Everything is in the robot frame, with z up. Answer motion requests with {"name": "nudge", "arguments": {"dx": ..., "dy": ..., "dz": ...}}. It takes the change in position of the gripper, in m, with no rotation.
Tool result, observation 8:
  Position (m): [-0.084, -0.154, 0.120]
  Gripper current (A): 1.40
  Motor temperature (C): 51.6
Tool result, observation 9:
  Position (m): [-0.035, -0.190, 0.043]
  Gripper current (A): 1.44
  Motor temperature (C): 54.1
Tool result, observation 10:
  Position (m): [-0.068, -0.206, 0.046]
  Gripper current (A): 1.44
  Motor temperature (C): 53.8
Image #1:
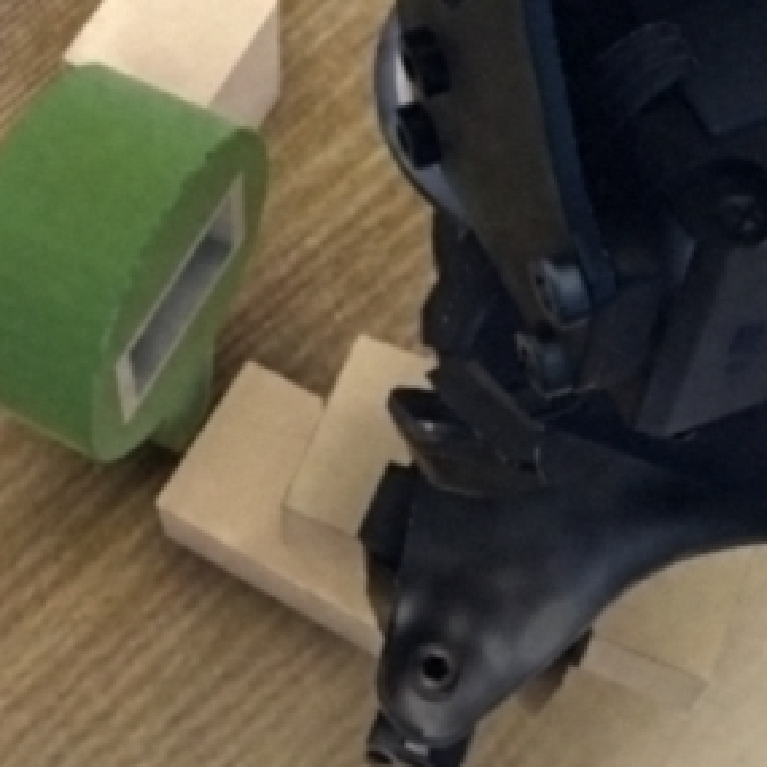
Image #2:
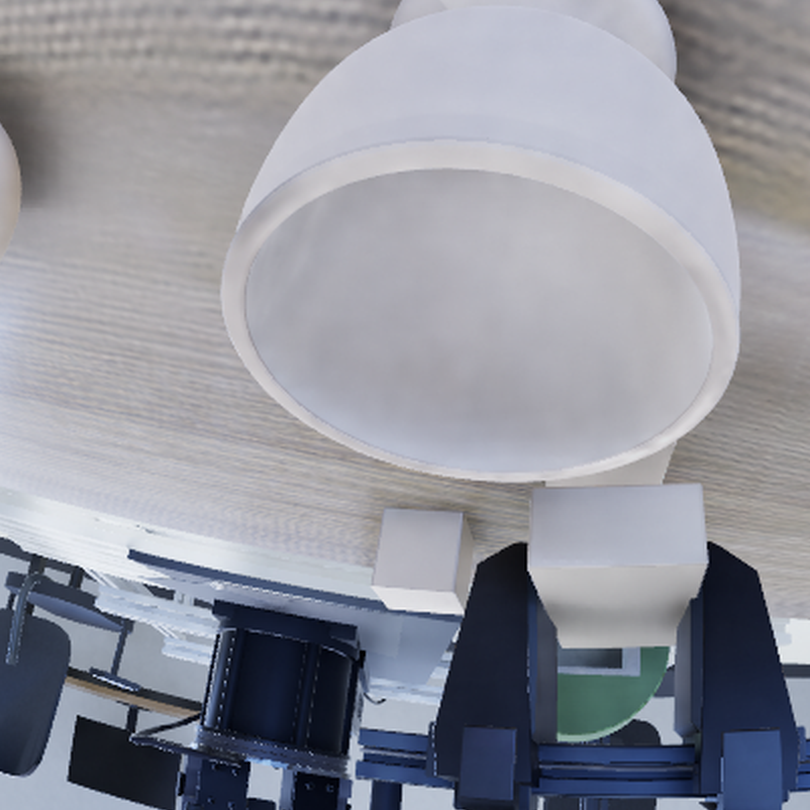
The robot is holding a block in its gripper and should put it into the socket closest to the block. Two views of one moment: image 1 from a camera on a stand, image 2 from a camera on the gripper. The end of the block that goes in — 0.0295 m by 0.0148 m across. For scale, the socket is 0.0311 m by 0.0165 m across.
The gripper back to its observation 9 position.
{"name": "nudge", "arguments": {"dx": 0.033, "dy": 0.016, "dz": -0.003}}
